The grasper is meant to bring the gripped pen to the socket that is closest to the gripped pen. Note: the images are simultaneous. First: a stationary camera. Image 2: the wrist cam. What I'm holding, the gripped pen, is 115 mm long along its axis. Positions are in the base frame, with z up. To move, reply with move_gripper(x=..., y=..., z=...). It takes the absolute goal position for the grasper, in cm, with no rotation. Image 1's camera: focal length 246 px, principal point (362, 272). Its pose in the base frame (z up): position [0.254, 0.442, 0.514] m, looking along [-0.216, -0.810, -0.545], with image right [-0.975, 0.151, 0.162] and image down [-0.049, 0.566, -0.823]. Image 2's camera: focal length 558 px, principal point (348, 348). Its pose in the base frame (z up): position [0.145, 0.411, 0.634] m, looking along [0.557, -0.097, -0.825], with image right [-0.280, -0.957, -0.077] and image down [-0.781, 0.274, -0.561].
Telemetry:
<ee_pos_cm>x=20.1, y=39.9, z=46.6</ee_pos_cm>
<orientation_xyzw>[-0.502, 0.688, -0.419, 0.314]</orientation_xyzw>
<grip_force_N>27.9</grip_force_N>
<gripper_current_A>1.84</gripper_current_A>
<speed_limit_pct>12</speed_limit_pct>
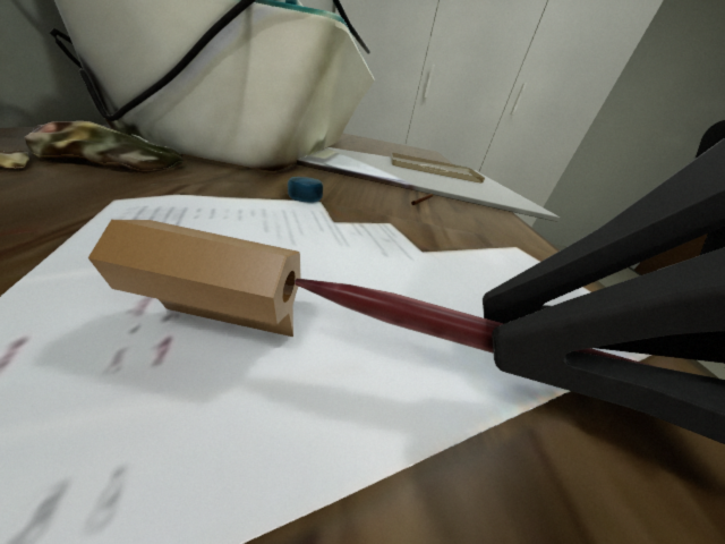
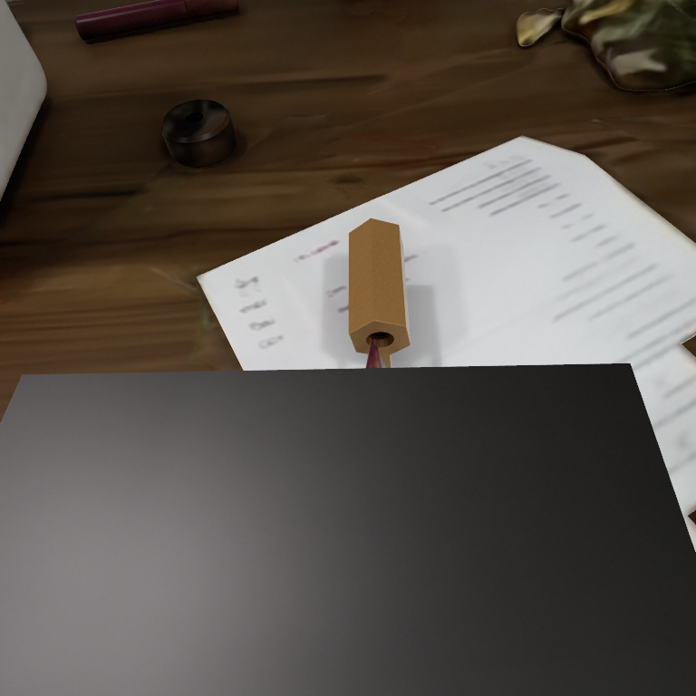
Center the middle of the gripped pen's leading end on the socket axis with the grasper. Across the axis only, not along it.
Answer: move_gripper(x=20.0, y=39.7, z=46.2)
